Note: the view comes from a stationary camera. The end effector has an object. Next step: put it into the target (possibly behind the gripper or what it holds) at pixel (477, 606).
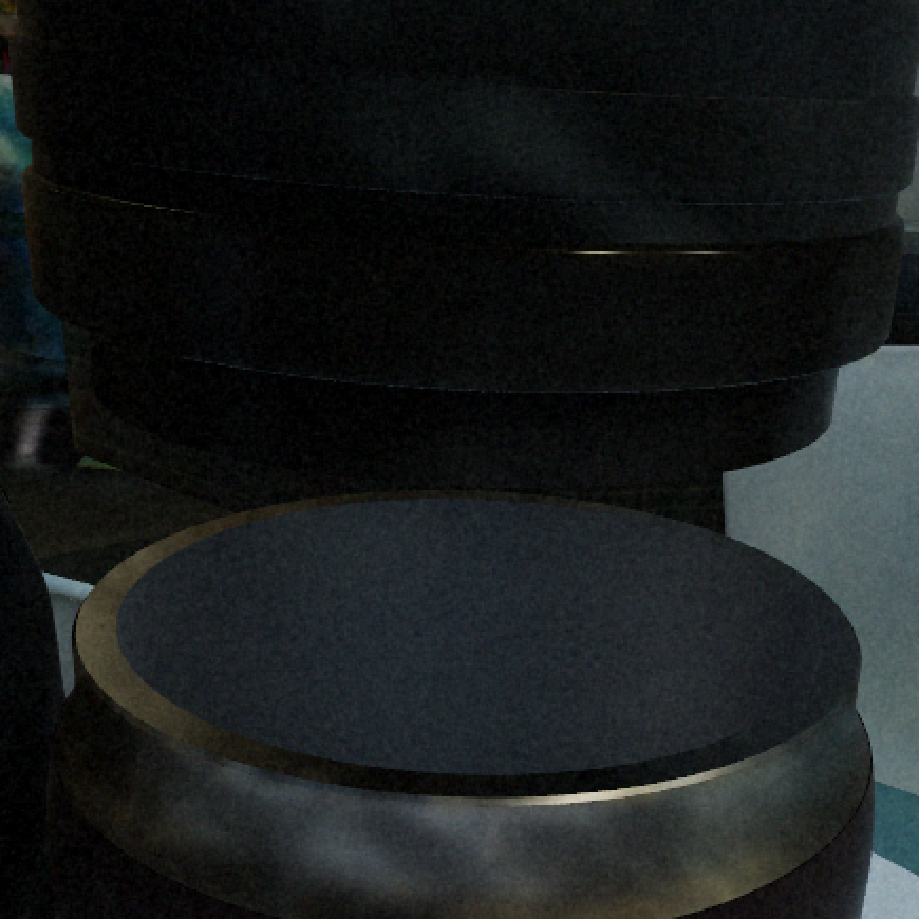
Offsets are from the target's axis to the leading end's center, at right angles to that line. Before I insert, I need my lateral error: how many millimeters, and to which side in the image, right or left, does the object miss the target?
1.2 mm, left

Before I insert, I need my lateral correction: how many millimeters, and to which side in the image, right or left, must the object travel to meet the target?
1.2 mm, right

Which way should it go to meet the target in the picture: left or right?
Right

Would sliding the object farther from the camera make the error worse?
Yes
